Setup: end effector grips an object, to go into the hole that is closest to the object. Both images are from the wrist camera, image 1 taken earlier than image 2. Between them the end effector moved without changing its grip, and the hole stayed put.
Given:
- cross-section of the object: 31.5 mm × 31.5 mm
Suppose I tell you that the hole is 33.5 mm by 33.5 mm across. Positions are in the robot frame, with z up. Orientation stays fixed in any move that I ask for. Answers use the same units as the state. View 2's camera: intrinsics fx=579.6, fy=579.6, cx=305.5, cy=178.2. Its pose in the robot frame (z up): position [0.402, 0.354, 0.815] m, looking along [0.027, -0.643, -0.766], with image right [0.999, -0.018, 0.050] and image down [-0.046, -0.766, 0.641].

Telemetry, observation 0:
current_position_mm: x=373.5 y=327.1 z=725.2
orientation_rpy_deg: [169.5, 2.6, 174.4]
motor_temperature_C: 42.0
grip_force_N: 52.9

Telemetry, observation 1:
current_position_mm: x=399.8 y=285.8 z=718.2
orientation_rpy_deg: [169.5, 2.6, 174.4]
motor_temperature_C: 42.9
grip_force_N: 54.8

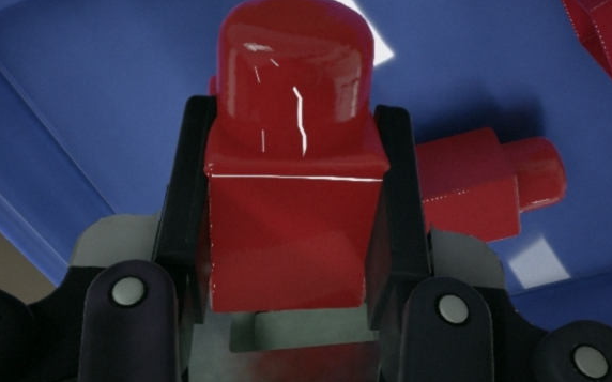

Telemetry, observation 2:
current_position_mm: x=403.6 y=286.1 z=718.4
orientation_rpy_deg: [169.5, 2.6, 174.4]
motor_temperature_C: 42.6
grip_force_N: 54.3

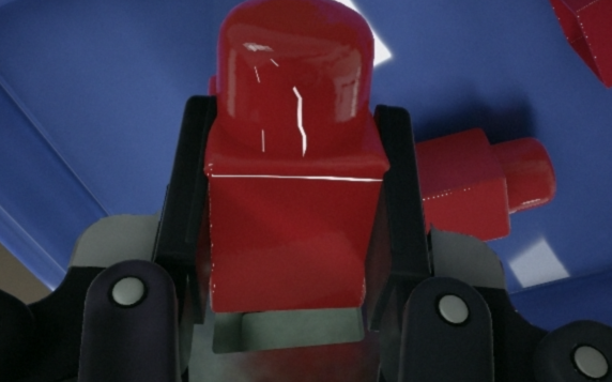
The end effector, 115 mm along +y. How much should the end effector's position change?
x=0.0 y=115.0 z=0.0
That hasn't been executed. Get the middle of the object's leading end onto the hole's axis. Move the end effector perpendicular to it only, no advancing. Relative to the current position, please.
x=-0.5 y=0.0 z=-0.2
